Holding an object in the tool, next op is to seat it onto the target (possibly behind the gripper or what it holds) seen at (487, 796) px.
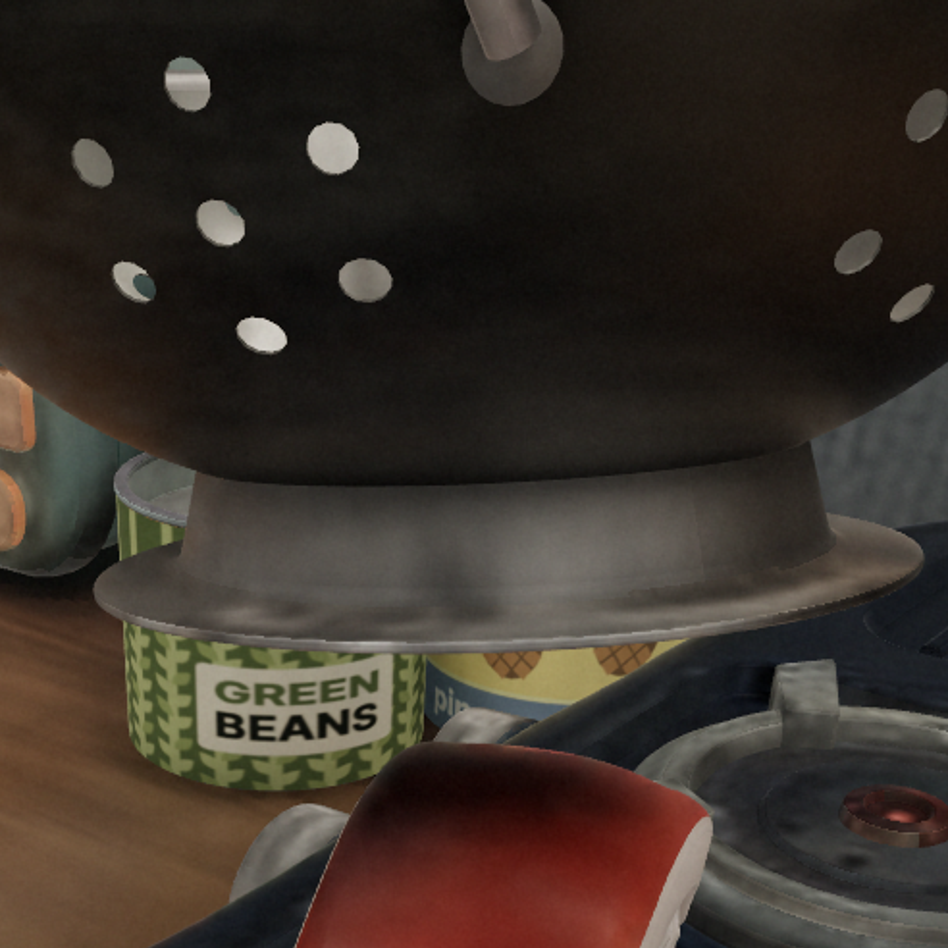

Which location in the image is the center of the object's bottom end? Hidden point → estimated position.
(500, 570)

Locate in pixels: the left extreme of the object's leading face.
(105, 587)

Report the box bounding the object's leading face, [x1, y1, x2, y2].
[96, 513, 921, 656]

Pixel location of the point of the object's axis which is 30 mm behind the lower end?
(489, 123)

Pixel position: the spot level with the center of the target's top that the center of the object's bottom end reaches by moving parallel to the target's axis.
(484, 818)

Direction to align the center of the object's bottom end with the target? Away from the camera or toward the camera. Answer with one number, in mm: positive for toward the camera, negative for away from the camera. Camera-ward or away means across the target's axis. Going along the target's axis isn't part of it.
-4.0

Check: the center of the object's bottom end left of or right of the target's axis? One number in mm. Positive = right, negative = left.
-0.1

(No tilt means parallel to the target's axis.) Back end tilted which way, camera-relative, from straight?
Away from the camera.

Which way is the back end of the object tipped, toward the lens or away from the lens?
Away from the lens
